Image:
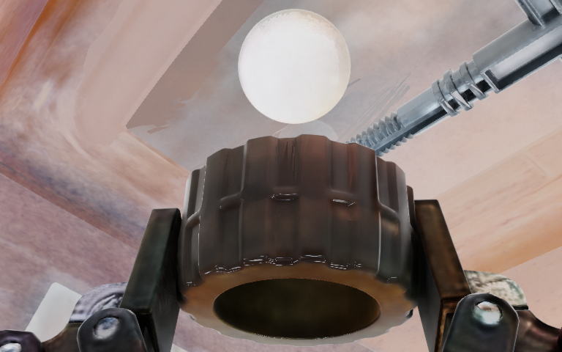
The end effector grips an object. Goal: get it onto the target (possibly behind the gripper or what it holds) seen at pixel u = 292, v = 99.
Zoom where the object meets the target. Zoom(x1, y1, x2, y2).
zoom(200, 12, 540, 352)
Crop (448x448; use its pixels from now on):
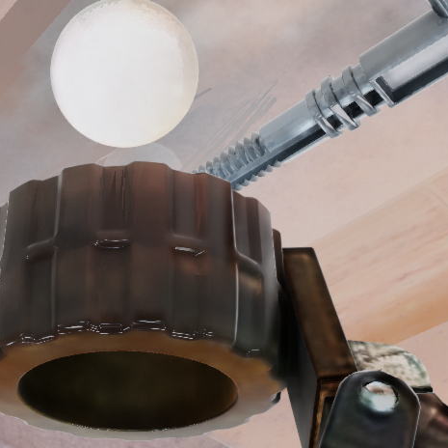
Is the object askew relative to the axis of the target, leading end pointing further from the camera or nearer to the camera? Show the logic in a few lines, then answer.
Leading end at [129, 248]
30 mm back along its center line: [127, 387]
If it were straight, that would be at [123, 368]
The difference has a component of 23.0 px further from the camera
At about 3.26 px/mm, that's 23.0 / 3.26 = 7.1 mm
Its tail end leans asin(7.1 / 30) = 14° that way, so its leading end points nearer to the camera
So: Nearer
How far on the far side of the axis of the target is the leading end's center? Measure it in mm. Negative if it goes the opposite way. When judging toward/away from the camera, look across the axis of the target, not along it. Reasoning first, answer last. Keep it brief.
Leading end at [129, 248], target at [121, 115]
Gap along the axis ≈ 33.9 mm
Pushed straight on, it lands at [134, 147]
Its miss has a component of 31.2 px further from the camera
Scale that way ≈ 3.45 px/mm
Offset = 31.2 / 3.45 = 9.0 mm
So: 9.0
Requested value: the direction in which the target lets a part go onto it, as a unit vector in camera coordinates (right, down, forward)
[0.06, -0.68, 0.73]
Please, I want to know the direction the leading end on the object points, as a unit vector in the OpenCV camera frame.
[0.03, -0.83, 0.55]
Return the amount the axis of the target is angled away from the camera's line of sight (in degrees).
35
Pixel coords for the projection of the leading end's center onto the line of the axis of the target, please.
[114, 215]
